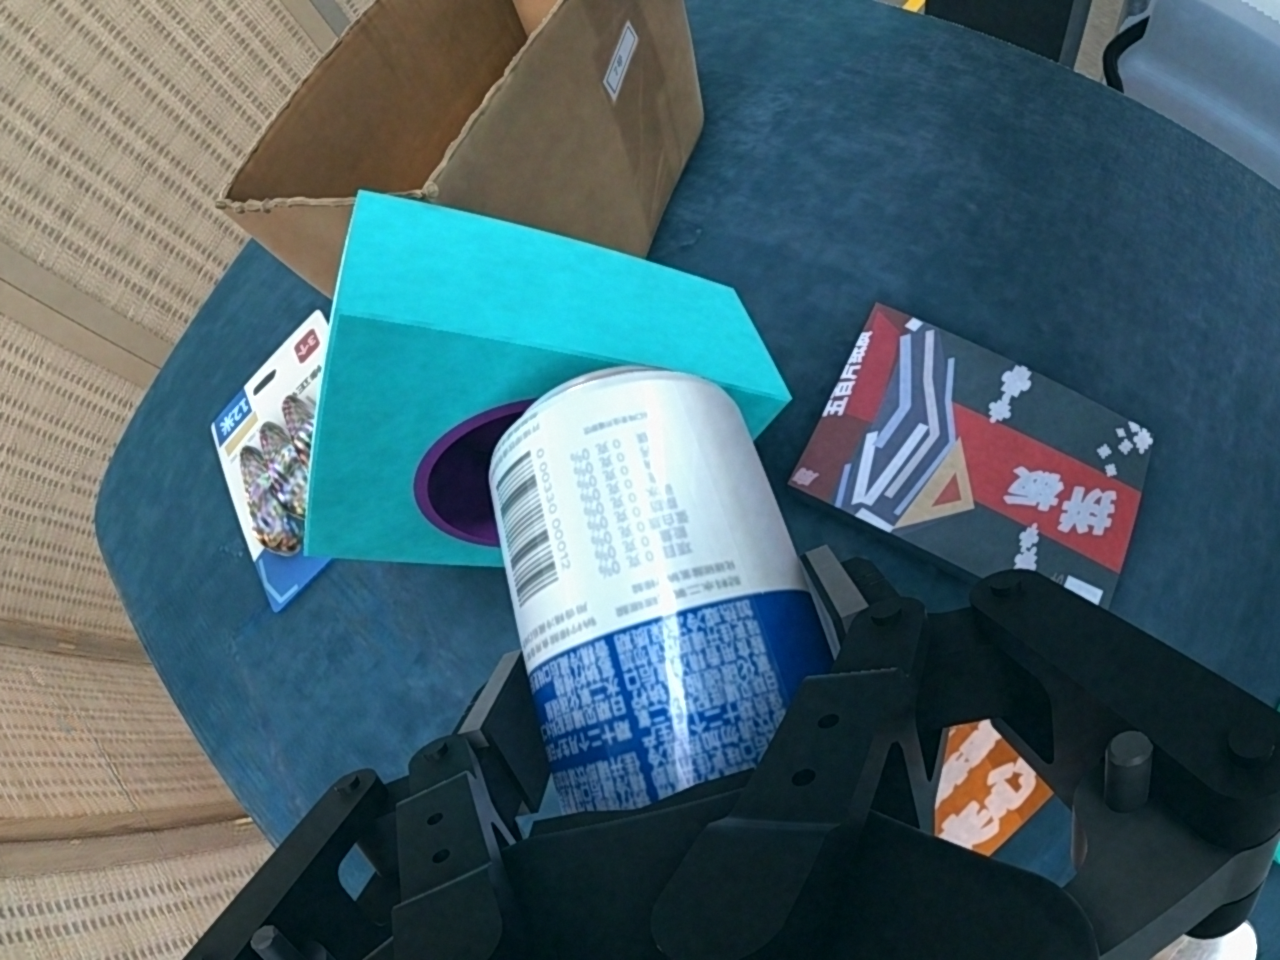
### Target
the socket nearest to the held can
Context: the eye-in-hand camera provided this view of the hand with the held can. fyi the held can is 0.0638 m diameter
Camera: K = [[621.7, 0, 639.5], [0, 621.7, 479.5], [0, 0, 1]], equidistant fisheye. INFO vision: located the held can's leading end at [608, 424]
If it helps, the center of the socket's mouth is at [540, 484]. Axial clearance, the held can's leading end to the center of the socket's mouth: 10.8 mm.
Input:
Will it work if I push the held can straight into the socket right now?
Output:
No. Tilt the held can's tail end 8° to the near side, pivoting on its leading end. Shift the held can 22.1 mm left and 34.7 mm to the far side. Then guide it straight in.
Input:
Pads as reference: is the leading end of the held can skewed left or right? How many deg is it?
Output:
0°
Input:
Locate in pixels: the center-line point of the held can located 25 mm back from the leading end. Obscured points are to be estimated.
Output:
[633, 512]
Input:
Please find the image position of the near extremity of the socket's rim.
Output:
[518, 412]
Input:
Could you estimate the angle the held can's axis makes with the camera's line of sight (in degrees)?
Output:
59
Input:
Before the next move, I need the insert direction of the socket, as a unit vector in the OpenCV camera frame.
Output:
[-0.24, -0.81, 0.54]
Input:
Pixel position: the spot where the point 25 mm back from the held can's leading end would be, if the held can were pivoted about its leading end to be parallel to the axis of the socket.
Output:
[630, 506]
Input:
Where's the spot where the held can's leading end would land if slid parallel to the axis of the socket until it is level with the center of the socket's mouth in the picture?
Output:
[599, 393]
